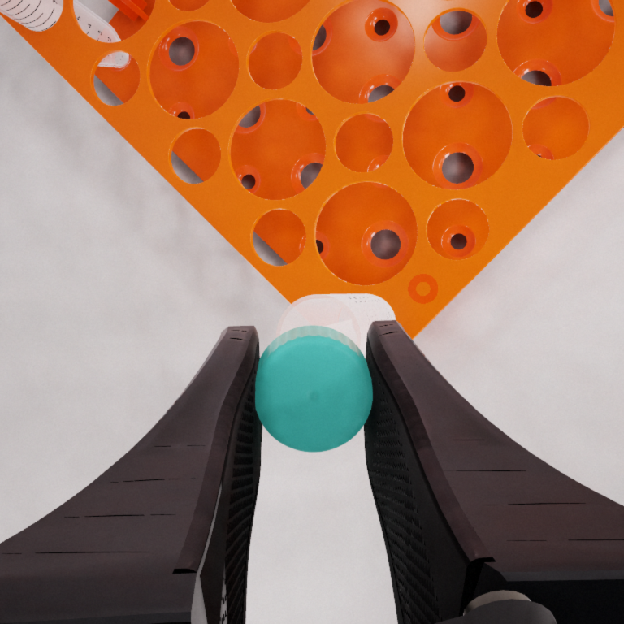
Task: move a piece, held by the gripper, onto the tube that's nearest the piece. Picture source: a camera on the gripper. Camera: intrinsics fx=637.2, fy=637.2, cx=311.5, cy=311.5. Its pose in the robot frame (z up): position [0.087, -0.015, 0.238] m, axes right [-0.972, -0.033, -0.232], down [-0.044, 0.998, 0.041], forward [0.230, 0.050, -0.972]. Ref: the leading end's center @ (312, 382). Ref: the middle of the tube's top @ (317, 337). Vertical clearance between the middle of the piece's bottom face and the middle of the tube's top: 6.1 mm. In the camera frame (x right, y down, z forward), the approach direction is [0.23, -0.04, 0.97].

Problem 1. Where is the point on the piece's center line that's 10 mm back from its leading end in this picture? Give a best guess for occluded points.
(313, 395)

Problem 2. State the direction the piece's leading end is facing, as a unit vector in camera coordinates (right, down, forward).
[-0.02, -0.11, 0.99]

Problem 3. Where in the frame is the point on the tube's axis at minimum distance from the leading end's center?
(310, 340)

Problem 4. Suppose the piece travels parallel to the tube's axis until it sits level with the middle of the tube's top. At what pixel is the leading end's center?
(319, 377)

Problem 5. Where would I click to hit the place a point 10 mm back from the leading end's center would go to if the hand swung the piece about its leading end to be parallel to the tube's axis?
(298, 390)

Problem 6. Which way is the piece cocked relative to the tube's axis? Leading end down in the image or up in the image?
up

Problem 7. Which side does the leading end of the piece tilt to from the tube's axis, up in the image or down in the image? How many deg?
up, 4°

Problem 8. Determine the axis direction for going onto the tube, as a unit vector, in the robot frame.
[0.00, 0.00, -1.00]

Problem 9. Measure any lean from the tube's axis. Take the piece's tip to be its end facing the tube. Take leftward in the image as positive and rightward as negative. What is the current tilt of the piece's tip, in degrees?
14°

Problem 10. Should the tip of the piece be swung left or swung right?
It should be swung right.

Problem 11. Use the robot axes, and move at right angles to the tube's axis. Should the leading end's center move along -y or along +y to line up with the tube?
-y

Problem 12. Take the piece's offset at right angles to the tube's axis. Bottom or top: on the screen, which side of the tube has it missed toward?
bottom

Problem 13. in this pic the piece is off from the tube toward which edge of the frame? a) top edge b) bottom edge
b

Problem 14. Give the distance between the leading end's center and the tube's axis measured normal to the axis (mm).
8 mm
